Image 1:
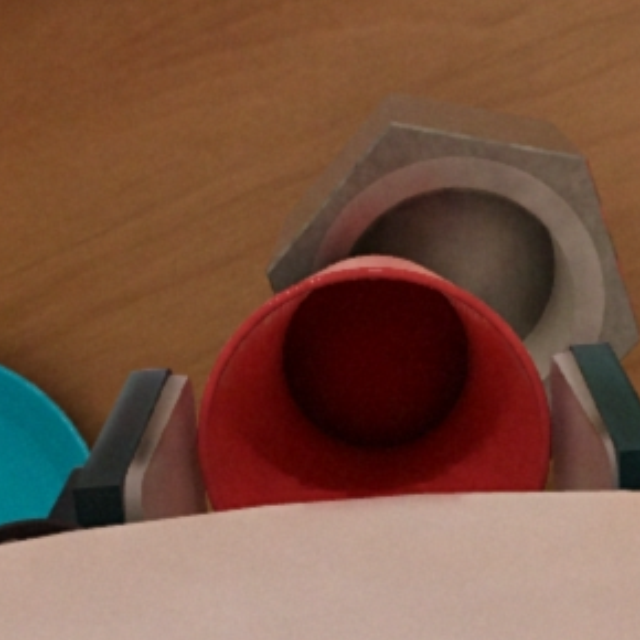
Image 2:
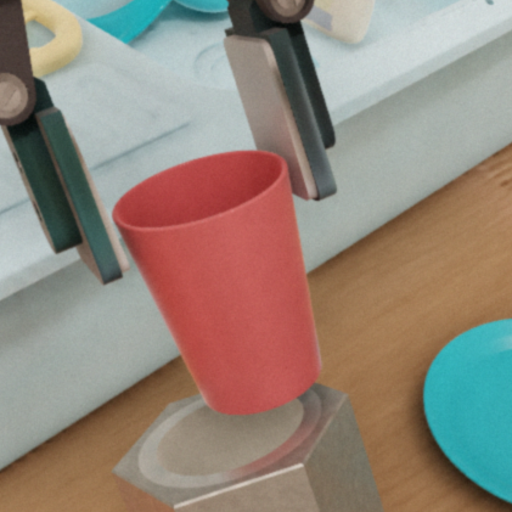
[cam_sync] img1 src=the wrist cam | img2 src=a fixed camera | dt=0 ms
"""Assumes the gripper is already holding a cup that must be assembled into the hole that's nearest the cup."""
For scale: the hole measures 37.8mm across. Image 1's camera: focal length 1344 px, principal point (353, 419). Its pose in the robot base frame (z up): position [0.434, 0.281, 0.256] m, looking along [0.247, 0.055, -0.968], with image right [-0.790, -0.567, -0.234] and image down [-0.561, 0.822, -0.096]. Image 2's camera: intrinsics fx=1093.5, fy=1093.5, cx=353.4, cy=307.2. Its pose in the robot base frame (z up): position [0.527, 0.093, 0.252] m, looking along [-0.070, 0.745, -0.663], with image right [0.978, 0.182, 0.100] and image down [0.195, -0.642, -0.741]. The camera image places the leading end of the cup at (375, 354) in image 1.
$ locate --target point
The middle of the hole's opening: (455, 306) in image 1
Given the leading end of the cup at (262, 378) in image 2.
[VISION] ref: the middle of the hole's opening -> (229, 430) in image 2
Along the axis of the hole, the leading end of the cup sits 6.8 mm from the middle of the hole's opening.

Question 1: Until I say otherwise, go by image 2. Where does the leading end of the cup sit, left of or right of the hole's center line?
right
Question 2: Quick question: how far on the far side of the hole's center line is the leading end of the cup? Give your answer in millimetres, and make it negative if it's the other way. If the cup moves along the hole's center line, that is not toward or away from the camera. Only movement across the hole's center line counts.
7.4
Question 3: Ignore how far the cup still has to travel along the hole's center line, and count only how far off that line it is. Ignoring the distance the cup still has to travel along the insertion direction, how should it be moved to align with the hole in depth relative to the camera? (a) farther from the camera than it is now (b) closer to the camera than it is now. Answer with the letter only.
b
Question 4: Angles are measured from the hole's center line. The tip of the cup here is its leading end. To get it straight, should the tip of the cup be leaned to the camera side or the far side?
Lean it 5° to the camera side.
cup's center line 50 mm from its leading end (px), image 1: (374, 437)
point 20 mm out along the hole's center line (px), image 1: (462, 340)
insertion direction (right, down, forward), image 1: [0.02, -0.32, 0.95]
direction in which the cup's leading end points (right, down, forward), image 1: [0.02, -0.24, 0.97]
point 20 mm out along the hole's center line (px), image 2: (204, 360)
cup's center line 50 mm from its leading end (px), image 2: (203, 200)
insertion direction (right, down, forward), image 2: [0.26, 0.88, 0.39]
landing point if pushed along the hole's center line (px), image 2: (270, 401)
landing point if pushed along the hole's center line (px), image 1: (375, 342)
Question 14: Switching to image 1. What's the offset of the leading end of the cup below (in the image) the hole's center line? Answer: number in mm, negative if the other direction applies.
6.1
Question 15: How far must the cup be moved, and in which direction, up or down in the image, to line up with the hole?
6.1 mm up
